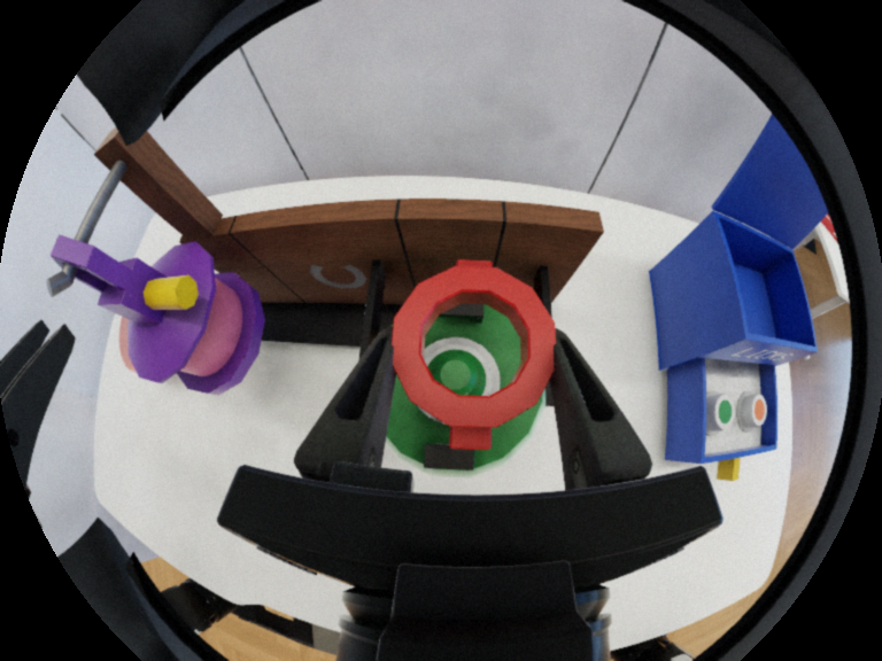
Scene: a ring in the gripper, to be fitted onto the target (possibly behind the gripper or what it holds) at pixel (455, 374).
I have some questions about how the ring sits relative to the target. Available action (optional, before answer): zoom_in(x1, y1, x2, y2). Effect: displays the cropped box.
zoom_in(290, 200, 590, 500)
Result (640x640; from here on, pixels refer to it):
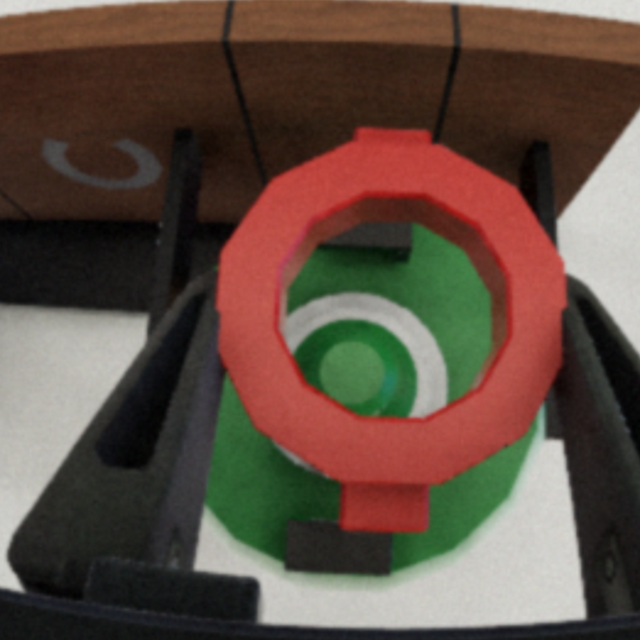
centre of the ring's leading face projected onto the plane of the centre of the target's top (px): (384, 338)
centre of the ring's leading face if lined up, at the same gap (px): (352, 357)
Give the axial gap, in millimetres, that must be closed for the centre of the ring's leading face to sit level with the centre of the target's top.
Unclear when looking along the axis: about 8 to 24 mm. A look from the side would settle it.
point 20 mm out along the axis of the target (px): (352, 356)
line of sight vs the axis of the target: 9°
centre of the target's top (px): (352, 372)
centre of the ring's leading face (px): (389, 319)
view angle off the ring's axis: 13°
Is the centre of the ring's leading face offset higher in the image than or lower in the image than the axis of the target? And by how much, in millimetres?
higher, 7.4 mm
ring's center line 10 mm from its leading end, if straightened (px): (392, 307)
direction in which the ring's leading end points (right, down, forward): [0.03, 0.28, 0.96]
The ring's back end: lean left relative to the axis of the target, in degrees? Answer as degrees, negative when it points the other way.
0
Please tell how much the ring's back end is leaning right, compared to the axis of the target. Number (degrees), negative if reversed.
0
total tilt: 1°
